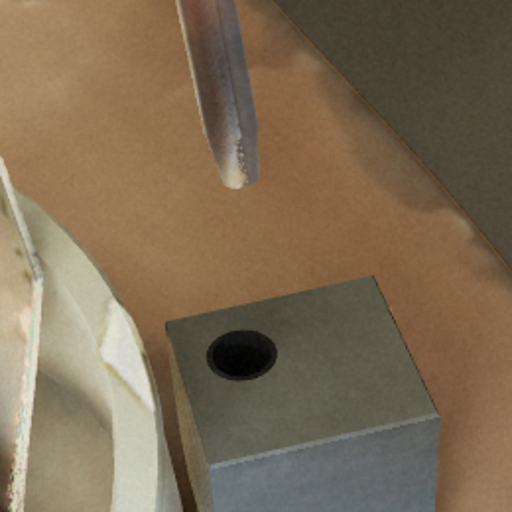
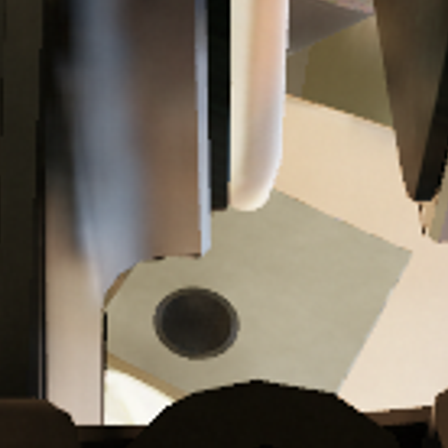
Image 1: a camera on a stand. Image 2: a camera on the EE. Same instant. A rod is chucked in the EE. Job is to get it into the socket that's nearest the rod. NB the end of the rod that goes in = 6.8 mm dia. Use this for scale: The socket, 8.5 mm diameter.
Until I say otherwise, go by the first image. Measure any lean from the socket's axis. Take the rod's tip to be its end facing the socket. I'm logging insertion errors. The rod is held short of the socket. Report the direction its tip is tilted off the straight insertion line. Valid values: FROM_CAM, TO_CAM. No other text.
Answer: TO_CAM
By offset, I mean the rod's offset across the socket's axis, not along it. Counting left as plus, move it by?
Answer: 1.9 mm
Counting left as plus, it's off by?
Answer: -1.9 mm
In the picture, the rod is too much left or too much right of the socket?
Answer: Too much right
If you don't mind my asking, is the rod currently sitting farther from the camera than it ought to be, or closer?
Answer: farther
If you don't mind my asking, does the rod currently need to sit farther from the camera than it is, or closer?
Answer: closer
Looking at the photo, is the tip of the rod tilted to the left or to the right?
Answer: To the right.
